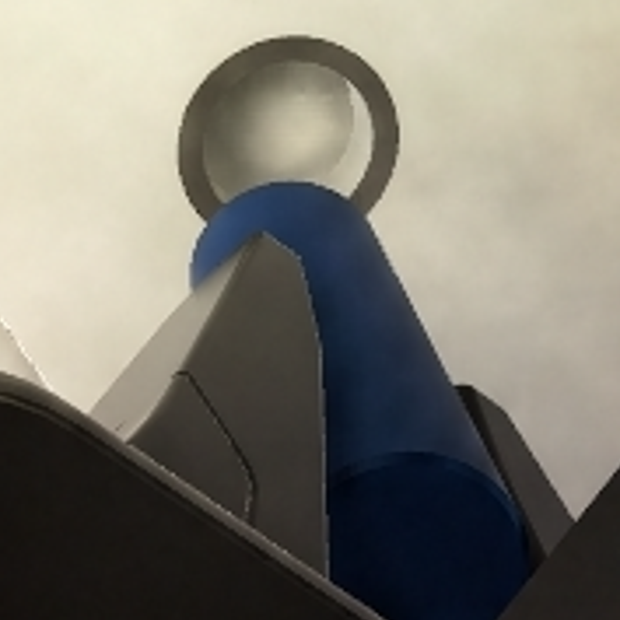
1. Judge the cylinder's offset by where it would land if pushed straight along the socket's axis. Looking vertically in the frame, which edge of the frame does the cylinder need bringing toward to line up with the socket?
The top edge
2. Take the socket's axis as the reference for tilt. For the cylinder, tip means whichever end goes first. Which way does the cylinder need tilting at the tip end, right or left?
Left
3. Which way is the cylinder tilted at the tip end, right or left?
Right
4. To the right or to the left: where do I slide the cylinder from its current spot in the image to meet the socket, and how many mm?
To the right, 6.1 mm
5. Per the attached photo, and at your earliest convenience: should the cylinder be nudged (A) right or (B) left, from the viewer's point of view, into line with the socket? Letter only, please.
A
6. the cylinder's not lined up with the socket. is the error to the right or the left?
to the left
